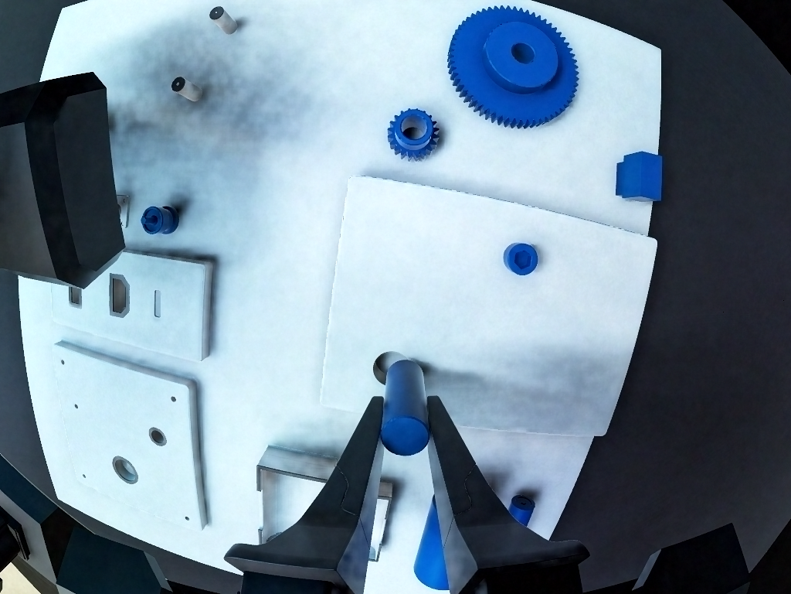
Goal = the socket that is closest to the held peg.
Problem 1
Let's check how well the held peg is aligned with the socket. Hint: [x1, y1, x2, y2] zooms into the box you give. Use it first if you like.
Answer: [360, 330, 490, 460]
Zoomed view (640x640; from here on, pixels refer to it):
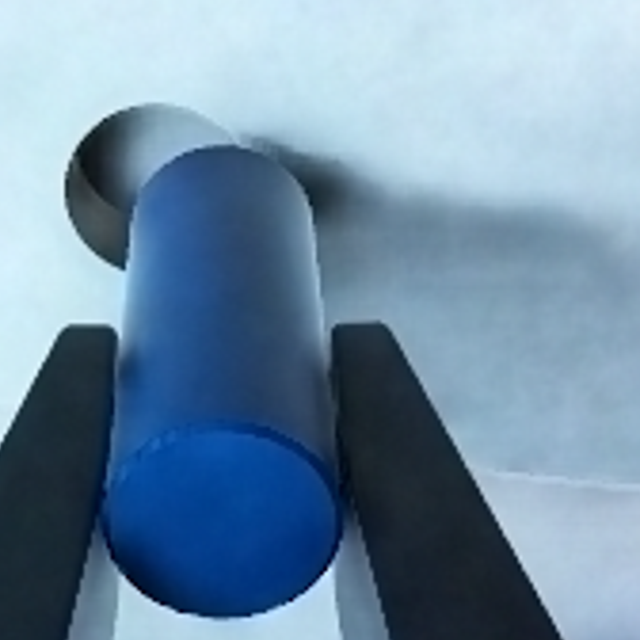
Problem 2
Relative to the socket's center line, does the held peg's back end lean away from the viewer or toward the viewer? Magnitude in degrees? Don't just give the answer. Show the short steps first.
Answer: Leading end at (221, 226)
30 mm back along its center line: (224, 388)
If it were straight, that would be at (225, 375)
The difference has a component of 12.8 px away from the viewer
At about 11.79 px/mm, that's 12.8 / 11.79 = 1.1 mm
Its back end leans asin(1.1 / 30) = 2° that way, so its leading end points toward the viewer
So: 2° away
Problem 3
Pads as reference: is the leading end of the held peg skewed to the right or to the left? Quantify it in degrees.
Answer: 0°
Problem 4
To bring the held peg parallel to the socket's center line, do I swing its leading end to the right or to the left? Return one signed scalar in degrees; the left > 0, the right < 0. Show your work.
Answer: Leading end at (221, 226)
30 mm back along its center line: (224, 388)
If it were straight, that would be at (225, 375)
The difference has a component of 1.5 px to the left
At about 13.37 px/mm, that's 1.5 / 13.37 = 0.1 mm
Its back end leans asin(0.1 / 30) = 0° that way
So: 0
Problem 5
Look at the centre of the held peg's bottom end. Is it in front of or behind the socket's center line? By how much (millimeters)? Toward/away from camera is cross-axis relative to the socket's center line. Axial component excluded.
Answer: 1.8 mm behind
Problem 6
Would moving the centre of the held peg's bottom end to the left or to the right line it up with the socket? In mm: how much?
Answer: 5.8 mm left
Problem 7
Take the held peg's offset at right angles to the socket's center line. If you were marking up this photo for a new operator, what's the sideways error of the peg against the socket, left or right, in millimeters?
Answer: Right, 5.8 mm
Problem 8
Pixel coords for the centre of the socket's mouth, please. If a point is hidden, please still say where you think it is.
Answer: (158, 192)
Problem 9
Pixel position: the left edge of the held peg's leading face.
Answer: (131, 224)
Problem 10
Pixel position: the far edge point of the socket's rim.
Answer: (157, 277)
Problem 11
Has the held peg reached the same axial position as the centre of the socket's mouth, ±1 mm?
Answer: No
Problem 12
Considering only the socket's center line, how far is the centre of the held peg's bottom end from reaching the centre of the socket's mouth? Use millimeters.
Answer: 3.7 mm
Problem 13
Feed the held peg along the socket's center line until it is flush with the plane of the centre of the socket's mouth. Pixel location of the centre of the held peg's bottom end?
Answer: (221, 210)
